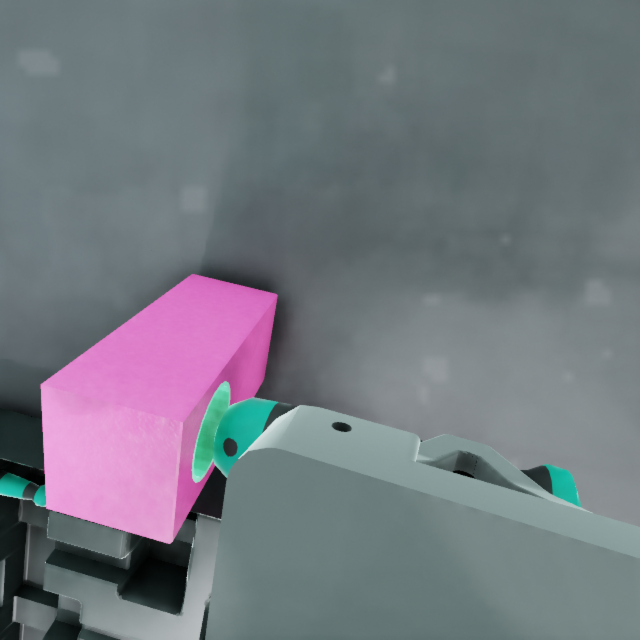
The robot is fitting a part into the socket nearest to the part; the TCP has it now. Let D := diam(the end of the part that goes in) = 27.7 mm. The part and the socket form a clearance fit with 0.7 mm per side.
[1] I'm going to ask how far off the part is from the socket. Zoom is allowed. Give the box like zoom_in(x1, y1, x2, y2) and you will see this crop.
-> zoom_in(120, 350, 290, 520)
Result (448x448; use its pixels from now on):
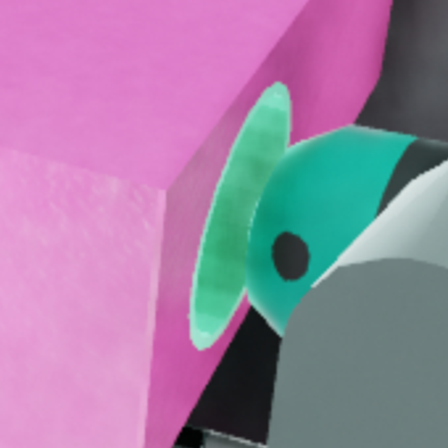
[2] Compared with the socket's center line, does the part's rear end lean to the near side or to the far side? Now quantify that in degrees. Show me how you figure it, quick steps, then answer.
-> Leading end at (264, 219)
10 mm back along its center line: (342, 239)
If it were straight, that would be at (343, 240)
The difference has a component of 1.3 px to the near side
At about 1.3 px/mm, that's 1.3 / 1.3 = 1.0 mm
Its rear end leans asin(1.0 / 10) = 6° that way, so its leading end points to the far side
Answer: near side, 6°
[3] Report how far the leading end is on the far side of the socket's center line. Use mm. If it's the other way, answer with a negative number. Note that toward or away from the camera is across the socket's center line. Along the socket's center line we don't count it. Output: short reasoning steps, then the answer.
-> Leading end at (264, 219), socket at (244, 213)
Gap along the axis ≈ 2.1 mm
Pushed straight in, it lands at (248, 215)
Its miss has a component of 4.8 px to the far side
Scale that way ≈ 1.9 px/mm
Offset = 4.8 / 1.9 = 2.5 mm
Answer: +2.5
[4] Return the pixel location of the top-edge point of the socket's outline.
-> (280, 94)
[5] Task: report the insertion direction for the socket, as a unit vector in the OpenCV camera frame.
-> [-0.97, -0.23, 0.08]
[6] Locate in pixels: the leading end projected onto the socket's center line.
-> (260, 217)
